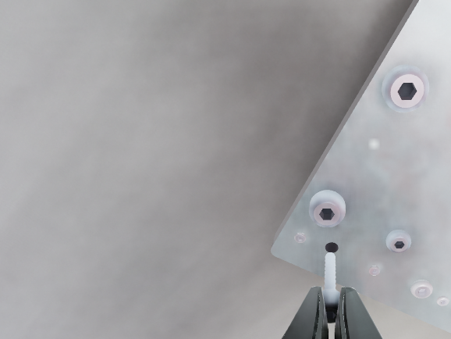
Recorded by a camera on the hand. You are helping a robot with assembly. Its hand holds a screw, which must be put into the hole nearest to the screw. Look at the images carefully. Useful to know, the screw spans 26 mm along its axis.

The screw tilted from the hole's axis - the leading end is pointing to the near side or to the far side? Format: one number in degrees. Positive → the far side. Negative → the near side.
0
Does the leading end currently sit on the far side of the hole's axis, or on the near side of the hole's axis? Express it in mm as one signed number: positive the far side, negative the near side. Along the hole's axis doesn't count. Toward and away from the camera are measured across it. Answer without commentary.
-2.1
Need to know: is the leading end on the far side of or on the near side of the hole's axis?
near side
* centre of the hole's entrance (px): [331, 247]
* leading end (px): [330, 255]
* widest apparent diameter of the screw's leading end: 10 px
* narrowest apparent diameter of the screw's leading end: 8 px
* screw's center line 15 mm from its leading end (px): [330, 287]
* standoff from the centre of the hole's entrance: 7.1 mm
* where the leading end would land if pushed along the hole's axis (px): [330, 243]
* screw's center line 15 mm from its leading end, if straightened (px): [328, 287]
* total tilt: 1 degree
